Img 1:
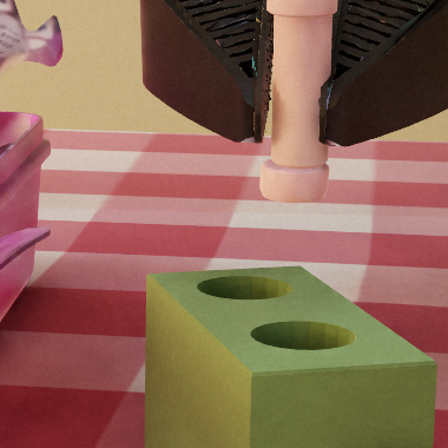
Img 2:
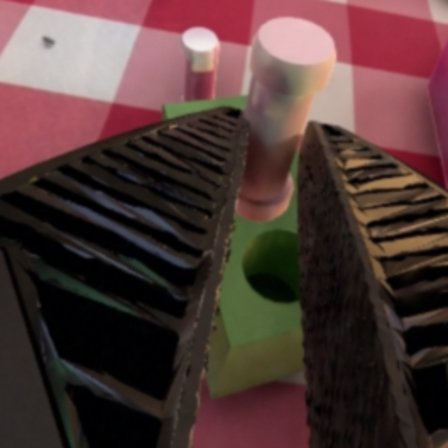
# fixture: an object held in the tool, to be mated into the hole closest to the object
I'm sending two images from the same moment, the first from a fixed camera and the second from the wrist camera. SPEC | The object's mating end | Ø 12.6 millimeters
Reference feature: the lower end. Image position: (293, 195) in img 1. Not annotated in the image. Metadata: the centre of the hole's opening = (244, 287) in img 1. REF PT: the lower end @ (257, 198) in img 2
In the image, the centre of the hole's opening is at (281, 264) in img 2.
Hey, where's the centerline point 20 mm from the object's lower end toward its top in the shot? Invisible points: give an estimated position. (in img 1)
(297, 88)
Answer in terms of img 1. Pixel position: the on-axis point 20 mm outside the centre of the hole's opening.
(247, 184)
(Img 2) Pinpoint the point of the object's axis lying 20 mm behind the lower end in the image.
(275, 130)
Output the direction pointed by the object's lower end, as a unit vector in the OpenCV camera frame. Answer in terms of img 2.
[-0.17, 0.67, 0.73]
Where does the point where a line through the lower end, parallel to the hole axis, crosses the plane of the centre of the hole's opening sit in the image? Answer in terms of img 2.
(244, 244)
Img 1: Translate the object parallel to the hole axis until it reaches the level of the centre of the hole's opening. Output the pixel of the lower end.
(290, 294)
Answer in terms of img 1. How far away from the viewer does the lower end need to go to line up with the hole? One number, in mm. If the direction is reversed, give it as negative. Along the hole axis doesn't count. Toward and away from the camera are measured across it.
4.4
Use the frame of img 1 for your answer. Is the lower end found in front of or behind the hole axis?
In front
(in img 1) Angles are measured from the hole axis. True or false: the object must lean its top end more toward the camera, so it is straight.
False
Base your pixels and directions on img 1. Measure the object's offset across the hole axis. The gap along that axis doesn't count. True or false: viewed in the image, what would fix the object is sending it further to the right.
False
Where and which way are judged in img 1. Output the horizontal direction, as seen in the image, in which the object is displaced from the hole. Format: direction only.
right
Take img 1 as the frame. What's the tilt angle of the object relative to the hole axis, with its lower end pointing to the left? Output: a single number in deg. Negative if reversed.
0
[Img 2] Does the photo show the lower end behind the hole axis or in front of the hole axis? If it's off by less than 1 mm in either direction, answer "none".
Behind
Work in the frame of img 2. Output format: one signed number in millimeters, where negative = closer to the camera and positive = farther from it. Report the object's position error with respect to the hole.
1.7
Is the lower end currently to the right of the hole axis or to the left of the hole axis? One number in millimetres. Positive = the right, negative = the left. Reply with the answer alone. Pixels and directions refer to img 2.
-9.5
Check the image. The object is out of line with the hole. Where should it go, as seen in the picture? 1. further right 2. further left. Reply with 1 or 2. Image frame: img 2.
1
